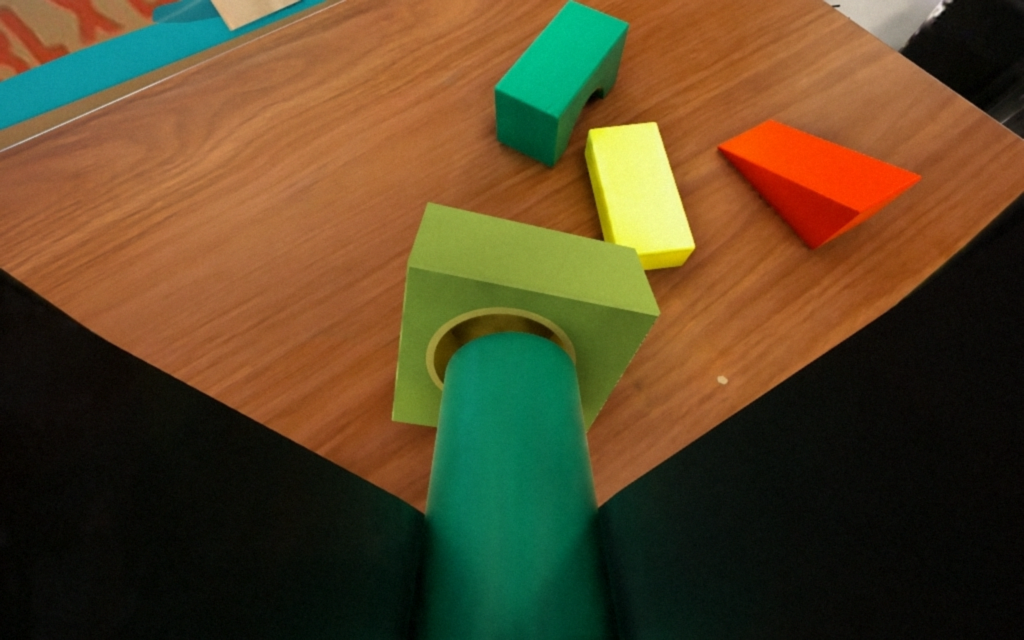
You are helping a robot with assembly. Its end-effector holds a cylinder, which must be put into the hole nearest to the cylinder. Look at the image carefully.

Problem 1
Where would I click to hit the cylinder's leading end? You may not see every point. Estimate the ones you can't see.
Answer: [510, 377]
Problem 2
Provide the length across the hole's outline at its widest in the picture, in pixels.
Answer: 134 px
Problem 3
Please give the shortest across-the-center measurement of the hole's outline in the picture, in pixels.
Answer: 93 px
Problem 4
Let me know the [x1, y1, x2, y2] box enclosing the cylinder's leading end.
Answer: [445, 329, 576, 415]
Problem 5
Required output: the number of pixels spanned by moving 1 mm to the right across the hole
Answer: 4.4
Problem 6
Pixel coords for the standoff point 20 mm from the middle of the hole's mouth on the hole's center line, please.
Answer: [498, 441]
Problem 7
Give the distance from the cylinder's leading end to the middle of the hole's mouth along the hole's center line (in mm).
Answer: 2 mm
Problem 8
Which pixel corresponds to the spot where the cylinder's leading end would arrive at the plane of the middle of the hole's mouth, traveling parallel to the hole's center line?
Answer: [510, 371]
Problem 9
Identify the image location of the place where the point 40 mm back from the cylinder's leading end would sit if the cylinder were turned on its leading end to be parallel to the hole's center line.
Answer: [508, 566]
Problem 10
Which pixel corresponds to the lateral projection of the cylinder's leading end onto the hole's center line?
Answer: [500, 370]
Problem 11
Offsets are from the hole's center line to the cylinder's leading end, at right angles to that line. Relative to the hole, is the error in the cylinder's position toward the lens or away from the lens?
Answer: Away from the lens
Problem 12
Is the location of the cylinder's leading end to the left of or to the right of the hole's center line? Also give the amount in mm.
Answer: Right, 2 mm
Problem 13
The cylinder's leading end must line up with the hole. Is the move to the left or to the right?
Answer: Left
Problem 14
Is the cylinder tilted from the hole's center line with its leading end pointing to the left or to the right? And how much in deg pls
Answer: Left, 1 degree
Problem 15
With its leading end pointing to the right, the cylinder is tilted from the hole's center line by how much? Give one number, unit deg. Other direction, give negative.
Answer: -1
